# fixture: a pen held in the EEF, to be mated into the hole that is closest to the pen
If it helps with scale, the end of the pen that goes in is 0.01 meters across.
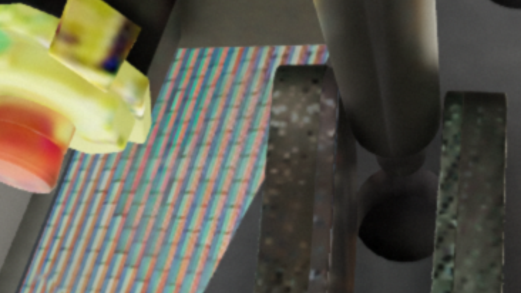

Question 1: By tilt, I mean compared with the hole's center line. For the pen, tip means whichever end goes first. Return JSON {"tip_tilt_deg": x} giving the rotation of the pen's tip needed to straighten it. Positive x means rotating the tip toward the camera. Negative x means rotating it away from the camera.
{"tip_tilt_deg": 3.2}
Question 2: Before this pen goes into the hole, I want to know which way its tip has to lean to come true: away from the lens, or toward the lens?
Toward the lens
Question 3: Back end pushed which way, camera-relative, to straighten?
Away from the camera.
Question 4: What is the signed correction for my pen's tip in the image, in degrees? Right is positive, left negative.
-2.1°
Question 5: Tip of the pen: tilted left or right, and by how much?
Right by 2.1°
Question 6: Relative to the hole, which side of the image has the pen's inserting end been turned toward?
Right
